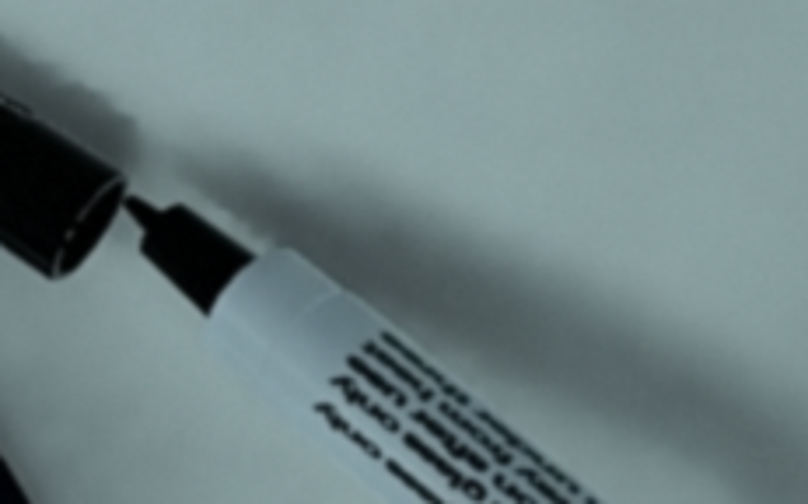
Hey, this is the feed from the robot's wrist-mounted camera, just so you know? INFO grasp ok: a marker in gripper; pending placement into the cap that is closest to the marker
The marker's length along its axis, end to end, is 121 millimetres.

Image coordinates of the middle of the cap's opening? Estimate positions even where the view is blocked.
[91, 228]

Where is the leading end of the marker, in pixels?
[129, 201]

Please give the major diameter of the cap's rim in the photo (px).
111 px

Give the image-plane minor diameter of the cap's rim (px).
27 px

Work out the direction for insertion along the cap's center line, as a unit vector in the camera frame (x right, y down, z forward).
[-0.82, -0.55, -0.18]

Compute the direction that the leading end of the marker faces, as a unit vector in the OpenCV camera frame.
[-0.77, -0.63, 0.12]

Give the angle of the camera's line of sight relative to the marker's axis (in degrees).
60°

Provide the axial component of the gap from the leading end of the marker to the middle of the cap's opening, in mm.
2.8 mm

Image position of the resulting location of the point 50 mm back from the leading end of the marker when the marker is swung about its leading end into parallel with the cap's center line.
[479, 436]

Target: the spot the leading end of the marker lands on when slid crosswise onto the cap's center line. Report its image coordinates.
[111, 241]

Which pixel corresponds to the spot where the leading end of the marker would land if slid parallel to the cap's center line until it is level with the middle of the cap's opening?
[108, 187]

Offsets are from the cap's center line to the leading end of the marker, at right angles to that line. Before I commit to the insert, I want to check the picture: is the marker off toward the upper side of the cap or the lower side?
It's off toward the upper side in the picture.

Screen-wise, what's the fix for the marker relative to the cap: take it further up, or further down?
Take it further down on the screen.

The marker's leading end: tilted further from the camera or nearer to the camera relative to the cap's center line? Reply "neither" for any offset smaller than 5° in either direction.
Further

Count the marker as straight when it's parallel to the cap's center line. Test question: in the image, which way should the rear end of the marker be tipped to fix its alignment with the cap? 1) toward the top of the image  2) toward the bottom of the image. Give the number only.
1

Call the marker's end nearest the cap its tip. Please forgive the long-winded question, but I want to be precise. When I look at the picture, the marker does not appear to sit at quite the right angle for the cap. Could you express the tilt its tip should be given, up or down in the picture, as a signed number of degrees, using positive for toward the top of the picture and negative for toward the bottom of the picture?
-5°

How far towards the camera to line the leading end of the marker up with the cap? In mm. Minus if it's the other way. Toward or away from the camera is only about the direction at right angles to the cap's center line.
-4.3
